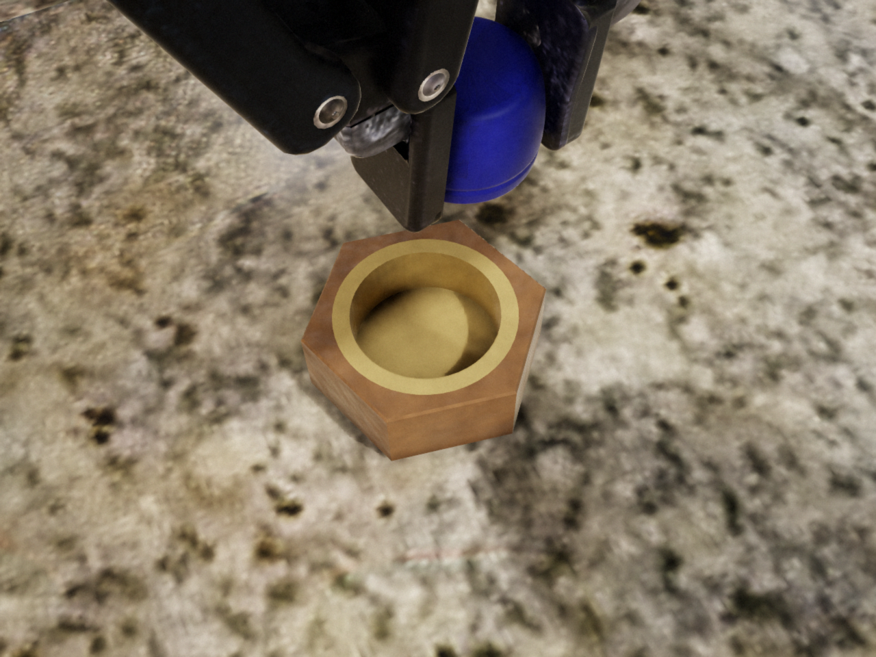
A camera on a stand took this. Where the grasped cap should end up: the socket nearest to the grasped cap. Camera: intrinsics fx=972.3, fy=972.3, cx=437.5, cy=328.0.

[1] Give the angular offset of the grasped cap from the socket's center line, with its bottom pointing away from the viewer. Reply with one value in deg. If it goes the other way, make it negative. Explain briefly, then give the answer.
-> Bottom at (460, 147)
20 mm back along its center line: (467, 75)
If it were straight, that would be at (461, 70)
The difference has a component of 4.9 px toward the viewer
At about 3.83 px/mm, that's 4.9 / 3.83 = 1.3 mm
Its tail end leans asin(1.3 / 20) = 4° that way, so its bottom points away from the viewer
Answer: 4
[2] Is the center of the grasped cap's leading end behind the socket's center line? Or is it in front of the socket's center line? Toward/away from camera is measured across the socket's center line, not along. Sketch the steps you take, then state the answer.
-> Bottom at (460, 147), socket at (425, 312)
Gap along the axis ≈ 30.8 mm
Pushed straight in, it lands at (460, 242)
Its miss has a component of 69.9 px away from the viewer
Scale that way ≈ 3.66 px/mm
Offset = 69.9 / 3.66 = 19.1 mm
Answer: behind
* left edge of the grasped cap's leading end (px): (385, 146)
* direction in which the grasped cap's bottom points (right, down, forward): [-0.04, 0.49, 0.87]
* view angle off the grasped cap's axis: 40°
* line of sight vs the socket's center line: 34°
